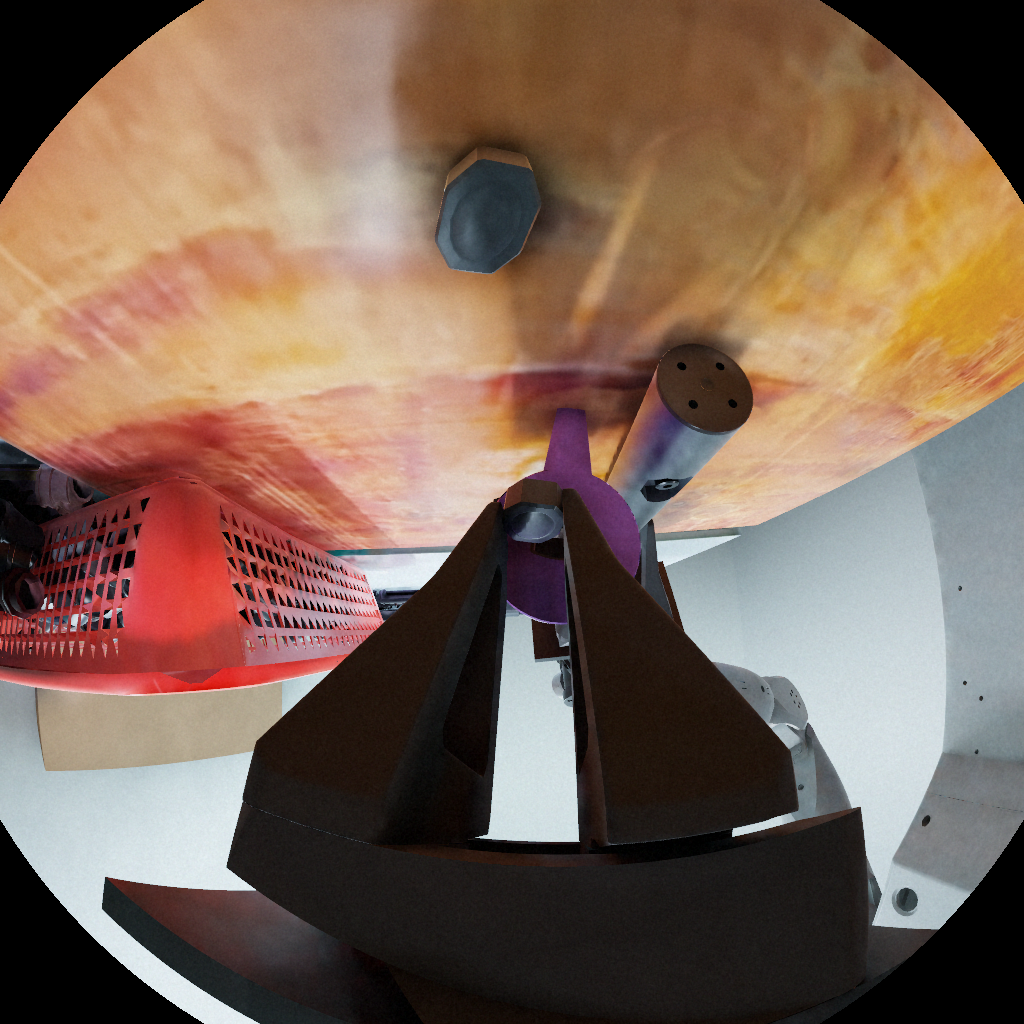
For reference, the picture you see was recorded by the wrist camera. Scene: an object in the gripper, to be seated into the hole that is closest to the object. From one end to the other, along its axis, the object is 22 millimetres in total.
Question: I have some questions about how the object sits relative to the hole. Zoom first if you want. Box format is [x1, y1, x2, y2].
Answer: [410, 440, 610, 640]
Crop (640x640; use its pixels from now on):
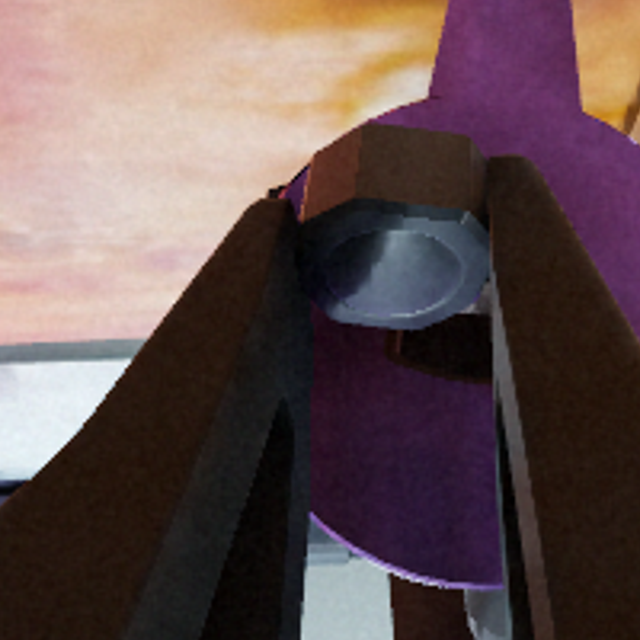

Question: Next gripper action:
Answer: Tilt the object's back end 8 degrees to the left and 10 degrees toward the bottom of the picture, pivoting on its leading end. Move the object 9.4 mm to the right and 2.6 mm toward the bottom of the picture. Then push it straight in.
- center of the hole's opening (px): (489, 330)
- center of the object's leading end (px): (377, 292)
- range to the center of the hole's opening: 11.3 cm
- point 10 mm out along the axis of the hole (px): (497, 306)
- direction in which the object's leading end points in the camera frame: [-0.08, 0.42, 0.90]
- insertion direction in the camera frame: [0.06, 0.26, 0.96]

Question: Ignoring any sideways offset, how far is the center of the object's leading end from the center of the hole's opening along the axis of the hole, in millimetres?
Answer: Unclear when looking along the axis: roughly 0 to 8 mm. A side view would help.
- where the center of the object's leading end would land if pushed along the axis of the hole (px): (378, 302)
